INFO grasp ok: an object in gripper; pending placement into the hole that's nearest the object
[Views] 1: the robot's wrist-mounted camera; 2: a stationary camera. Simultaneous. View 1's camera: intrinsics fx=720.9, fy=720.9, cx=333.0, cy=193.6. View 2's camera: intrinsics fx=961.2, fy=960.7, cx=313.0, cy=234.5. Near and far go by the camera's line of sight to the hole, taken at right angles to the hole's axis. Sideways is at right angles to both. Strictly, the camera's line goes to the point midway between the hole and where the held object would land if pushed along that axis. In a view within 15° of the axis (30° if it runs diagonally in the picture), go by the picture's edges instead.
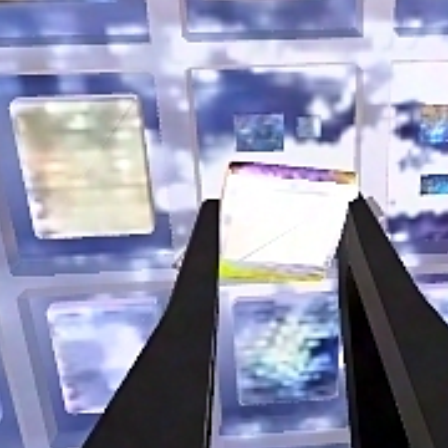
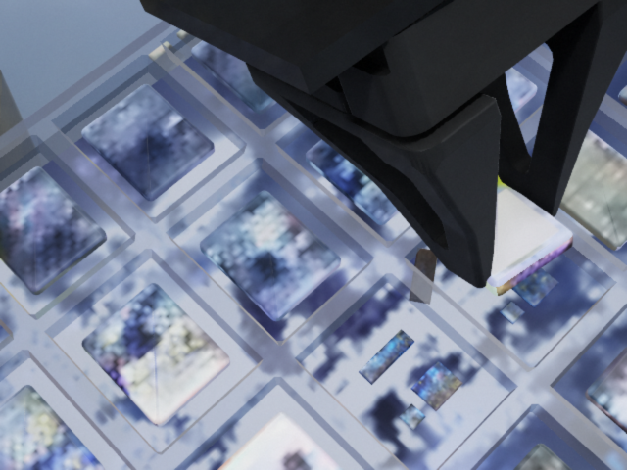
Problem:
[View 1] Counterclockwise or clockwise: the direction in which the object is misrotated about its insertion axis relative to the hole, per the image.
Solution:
clockwise
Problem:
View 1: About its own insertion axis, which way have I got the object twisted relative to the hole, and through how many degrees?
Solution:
Clockwise, through 11.4 degrees.
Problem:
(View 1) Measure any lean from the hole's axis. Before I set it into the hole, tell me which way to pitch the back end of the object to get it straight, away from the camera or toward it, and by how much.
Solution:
Toward the camera by 21.9°
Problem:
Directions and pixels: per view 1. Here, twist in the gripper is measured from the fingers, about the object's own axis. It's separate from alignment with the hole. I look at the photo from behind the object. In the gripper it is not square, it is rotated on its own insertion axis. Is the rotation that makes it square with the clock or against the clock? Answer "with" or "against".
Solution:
against
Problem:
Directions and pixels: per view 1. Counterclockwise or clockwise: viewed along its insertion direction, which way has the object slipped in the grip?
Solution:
It has slipped clockwise in the grip.
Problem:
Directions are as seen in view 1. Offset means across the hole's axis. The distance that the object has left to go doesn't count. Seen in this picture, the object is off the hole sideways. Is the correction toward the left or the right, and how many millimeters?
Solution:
Toward the right, 0.9 mm
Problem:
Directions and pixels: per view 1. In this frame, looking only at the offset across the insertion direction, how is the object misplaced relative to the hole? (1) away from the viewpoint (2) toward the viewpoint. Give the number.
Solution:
1
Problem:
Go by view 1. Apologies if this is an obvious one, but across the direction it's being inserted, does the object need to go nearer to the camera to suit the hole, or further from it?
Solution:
nearer
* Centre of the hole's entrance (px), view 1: (278, 170)
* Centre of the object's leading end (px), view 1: (279, 216)
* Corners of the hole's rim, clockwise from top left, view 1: (184, 69), (363, 64), (359, 257), (202, 266)
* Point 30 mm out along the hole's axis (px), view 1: (285, 237)
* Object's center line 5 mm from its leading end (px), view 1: (280, 234)
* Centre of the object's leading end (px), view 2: (498, 238)
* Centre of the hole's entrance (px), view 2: (509, 269)
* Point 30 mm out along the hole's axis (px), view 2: (533, 219)
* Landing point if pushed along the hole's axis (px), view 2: (492, 252)
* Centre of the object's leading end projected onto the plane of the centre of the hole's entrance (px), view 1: (277, 198)
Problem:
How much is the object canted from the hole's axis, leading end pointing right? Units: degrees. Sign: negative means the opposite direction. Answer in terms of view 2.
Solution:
+20.8
